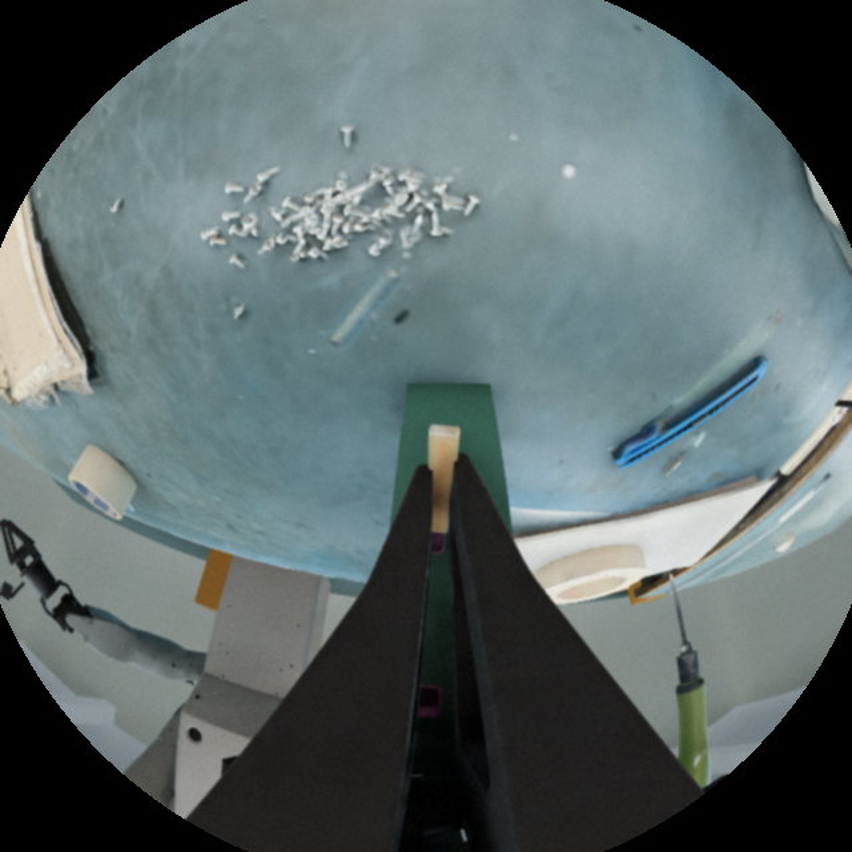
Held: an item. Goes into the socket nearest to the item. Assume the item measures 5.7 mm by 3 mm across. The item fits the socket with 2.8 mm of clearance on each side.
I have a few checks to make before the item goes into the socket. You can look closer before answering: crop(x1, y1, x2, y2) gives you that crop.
crop(370, 450, 510, 590)
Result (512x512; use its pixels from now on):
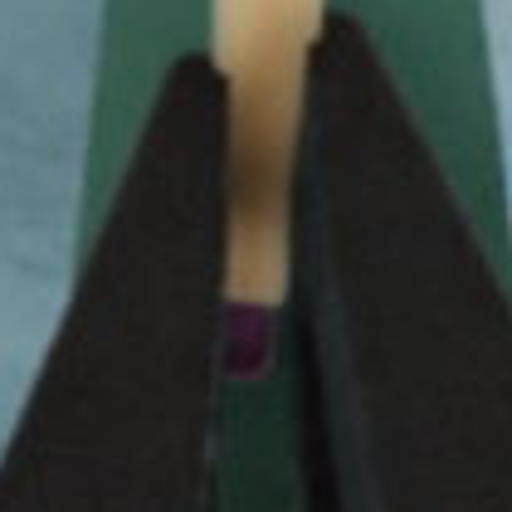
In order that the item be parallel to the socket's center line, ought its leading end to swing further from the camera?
No
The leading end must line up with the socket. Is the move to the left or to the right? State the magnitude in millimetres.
4.2 mm left
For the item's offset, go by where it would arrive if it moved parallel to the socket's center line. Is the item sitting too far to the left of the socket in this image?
No
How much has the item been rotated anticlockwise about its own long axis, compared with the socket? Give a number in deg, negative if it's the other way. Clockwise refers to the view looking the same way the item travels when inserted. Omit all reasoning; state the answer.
-6
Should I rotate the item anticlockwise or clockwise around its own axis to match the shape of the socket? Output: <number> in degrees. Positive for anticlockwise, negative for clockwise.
6
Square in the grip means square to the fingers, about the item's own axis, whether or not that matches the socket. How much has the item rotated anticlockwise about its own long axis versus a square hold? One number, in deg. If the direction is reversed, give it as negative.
-6
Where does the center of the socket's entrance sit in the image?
(201, 326)
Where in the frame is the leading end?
(249, 288)
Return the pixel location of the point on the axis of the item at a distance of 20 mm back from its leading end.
(258, 166)
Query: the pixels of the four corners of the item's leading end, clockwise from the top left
(217, 268), (287, 275), (283, 309), (212, 301)
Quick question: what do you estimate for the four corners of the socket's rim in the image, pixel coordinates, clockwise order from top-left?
(138, 280), (267, 283), (266, 373), (132, 370)
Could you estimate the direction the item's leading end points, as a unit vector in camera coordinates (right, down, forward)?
[0.00, 0.67, 0.74]
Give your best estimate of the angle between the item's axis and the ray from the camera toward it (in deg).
24
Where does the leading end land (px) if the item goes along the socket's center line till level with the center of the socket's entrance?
(249, 330)
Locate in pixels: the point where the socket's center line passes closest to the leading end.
(197, 284)
